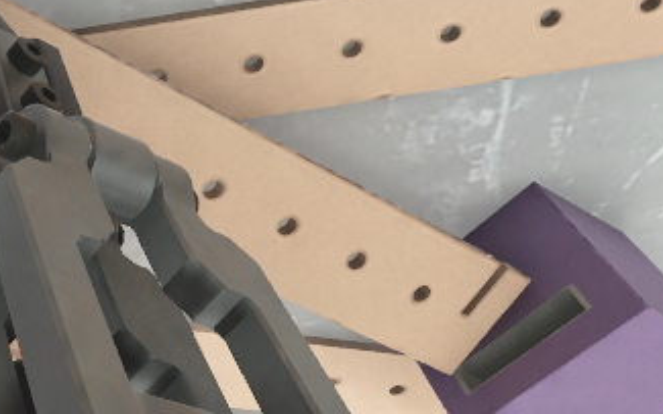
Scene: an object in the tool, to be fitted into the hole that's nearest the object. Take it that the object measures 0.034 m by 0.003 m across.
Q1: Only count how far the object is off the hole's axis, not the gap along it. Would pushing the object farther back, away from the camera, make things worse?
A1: Yes

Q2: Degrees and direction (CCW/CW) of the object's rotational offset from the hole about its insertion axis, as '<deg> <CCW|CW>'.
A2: 12 CCW

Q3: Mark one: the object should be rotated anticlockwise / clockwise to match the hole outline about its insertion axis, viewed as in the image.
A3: clockwise
